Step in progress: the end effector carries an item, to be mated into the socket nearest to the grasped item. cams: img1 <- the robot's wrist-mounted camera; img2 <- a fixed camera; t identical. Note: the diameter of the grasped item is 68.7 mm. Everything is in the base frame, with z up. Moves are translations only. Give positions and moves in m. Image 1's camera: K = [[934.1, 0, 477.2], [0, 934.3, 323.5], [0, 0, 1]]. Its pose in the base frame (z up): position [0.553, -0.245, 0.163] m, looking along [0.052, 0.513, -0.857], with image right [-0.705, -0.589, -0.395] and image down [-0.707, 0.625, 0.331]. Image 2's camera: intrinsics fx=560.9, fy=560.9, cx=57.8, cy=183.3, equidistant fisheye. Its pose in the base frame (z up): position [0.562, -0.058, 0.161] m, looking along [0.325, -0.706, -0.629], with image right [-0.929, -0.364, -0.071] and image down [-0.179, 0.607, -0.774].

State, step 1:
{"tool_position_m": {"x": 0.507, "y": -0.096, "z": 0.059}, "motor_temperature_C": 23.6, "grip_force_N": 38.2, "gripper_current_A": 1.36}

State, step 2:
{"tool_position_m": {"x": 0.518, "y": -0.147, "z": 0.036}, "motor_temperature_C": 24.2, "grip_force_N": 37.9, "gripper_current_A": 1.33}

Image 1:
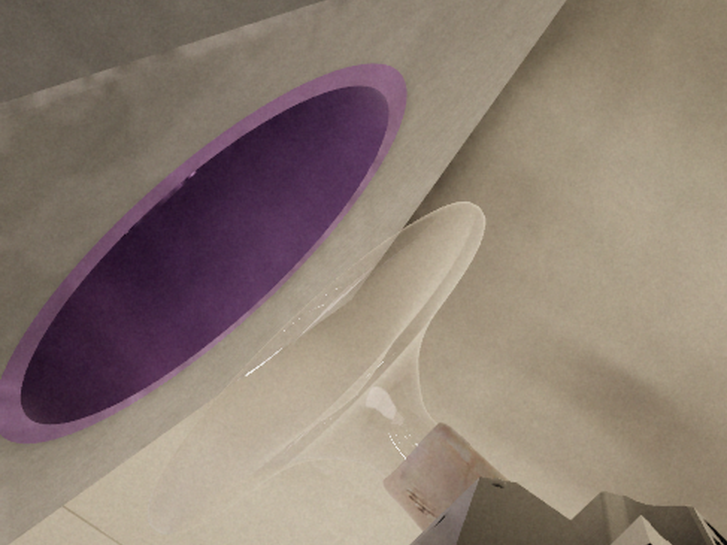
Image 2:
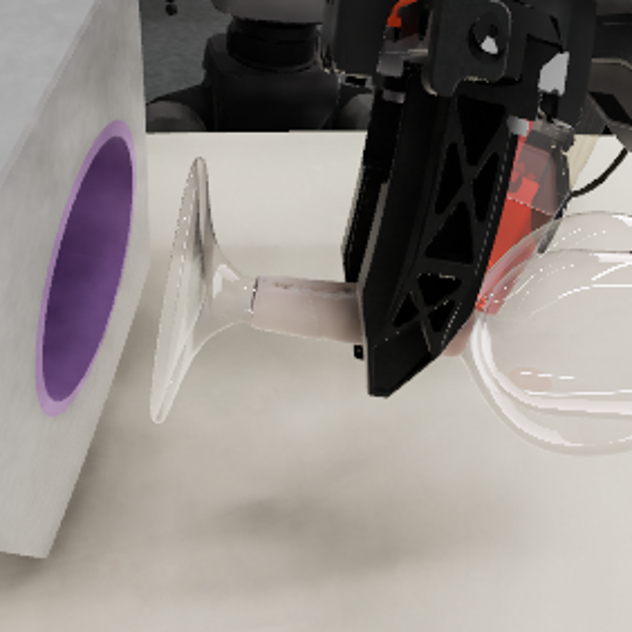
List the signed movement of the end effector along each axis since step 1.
{"x": 0.011, "y": -0.051, "z": -0.023}

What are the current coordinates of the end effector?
{"x": 0.518, "y": -0.147, "z": 0.036}

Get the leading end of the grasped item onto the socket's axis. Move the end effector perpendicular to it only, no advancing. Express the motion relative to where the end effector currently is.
{"x": 0.000, "y": 0.000, "z": 0.000}

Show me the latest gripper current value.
1.33 A

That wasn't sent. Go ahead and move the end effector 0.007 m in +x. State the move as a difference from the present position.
{"x": 0.007, "y": 0.000, "z": 0.000}
